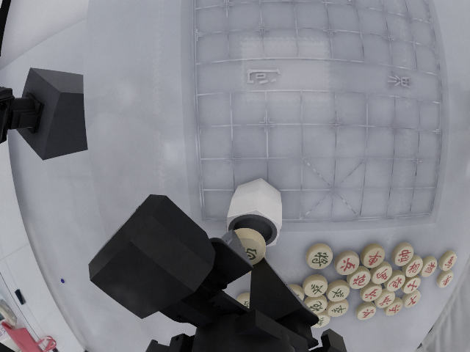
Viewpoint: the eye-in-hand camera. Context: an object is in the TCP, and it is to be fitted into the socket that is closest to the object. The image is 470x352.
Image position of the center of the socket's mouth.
(252, 232)
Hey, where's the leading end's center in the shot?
(245, 242)
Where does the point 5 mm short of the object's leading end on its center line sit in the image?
(245, 246)
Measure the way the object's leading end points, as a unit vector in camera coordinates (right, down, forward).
[0.10, -0.39, 0.91]
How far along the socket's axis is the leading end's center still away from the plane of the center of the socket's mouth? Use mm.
16.4 mm
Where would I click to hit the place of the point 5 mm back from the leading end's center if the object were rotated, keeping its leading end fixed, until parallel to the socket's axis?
(244, 246)
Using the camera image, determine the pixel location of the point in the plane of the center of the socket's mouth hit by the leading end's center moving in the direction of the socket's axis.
(247, 229)
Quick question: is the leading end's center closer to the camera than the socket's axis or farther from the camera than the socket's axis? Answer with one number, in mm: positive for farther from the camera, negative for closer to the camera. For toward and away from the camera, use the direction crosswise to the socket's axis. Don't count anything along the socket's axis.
-2.3
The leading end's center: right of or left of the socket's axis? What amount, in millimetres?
Left, 5.0 mm
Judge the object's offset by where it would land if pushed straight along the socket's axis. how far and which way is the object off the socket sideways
5.0 mm left
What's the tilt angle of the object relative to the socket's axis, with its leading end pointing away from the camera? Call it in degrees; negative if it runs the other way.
10
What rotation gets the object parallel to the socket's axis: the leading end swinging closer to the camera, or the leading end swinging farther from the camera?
Closer
